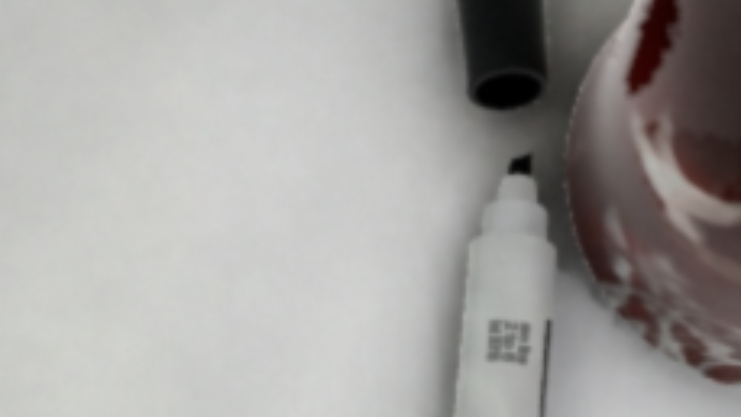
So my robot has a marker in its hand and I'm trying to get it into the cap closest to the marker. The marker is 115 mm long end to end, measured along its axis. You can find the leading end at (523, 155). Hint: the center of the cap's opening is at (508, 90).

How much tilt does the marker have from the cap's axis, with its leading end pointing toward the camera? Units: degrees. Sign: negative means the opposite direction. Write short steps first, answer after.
If it were straight, the marker would be seen about 67° from end-on
It's seen about 60° from end-on
Its back end leans 67 - 60 = 7° toward the camera, so its leading end points away from the camera
Answer: -7

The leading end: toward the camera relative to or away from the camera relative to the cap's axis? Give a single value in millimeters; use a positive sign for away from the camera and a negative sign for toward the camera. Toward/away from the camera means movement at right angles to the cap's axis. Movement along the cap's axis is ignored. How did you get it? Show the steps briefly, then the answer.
Leading end at (523, 155), cap at (508, 90)
Gap along the axis ≈ 14.0 mm
Pushed straight in, it lands at (518, 85)
Its miss has a component of 3.6 px toward the camera
Scale that way ≈ 2.69 px/mm
Offset = 3.6 / 2.69 = 1.3 mm
Answer: -1.3

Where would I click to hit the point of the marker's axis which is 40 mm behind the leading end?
(507, 354)

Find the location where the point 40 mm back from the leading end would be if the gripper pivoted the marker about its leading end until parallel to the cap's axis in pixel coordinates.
(539, 357)
